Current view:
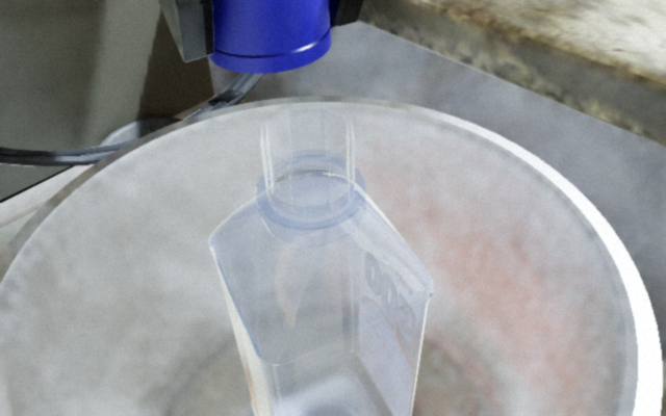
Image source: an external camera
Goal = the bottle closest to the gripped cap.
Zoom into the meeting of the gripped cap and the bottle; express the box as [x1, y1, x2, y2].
[150, 0, 390, 240]
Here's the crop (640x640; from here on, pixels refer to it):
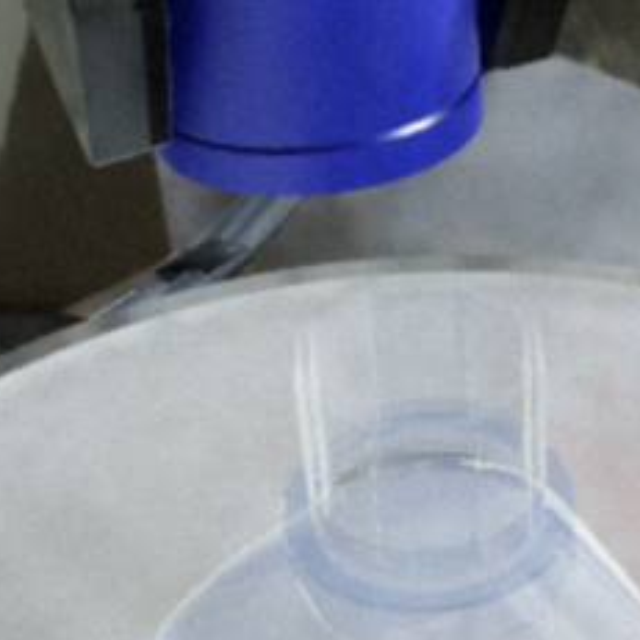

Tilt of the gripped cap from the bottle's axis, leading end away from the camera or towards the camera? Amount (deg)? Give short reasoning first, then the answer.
If it were straight, the gripped cap would be seen about 64° from end-on
It's seen about 67° from end-on
Its tail end leans 67 - 64 = 3° away from the camera, so its leading end points towards the camera
So: Towards, 3°

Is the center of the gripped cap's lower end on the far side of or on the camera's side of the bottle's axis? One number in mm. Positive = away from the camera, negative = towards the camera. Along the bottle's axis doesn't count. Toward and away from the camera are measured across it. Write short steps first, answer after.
Leading end at [320, 121], bottle at [419, 351]
Gap along the axis ≈ 18.4 mm
Pushed straight on, it lands at [339, 284]
Its miss has a component of 73.4 px away from the camera
Scale that way ≈ 5.48 px/mm
Offset = 73.4 / 5.48 = 13.4 mm
So: 13.4
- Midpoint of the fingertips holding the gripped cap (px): [345, 57]
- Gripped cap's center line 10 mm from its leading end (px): [307, 18]
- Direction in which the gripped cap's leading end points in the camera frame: [0.06, 0.76, 0.64]
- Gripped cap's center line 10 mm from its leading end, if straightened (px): [309, 20]
